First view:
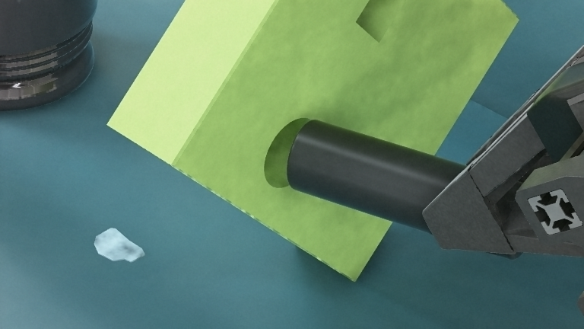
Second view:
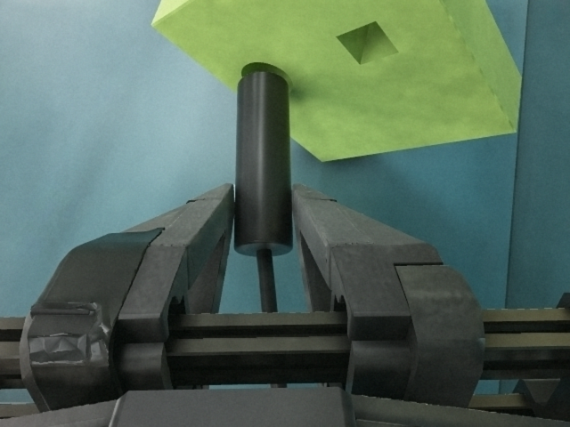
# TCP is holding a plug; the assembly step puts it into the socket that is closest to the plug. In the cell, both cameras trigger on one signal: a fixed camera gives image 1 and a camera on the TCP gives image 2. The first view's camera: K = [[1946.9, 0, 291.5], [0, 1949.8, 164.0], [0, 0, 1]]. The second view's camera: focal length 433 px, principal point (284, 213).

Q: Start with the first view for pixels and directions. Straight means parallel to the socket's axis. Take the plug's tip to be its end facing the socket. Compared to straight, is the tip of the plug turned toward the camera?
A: Yes

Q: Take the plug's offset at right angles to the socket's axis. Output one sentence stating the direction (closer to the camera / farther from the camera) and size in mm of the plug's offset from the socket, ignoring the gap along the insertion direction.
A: The plug is 1.9 mm closer to the camera.

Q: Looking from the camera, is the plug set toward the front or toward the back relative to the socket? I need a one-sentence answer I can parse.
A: It is set toward the front.

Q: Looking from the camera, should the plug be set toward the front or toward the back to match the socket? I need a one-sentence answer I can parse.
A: It should be set toward the back.

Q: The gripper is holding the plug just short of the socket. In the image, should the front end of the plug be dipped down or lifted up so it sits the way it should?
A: up

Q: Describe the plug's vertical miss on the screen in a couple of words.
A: Too far up

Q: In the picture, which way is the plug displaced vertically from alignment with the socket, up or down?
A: Up
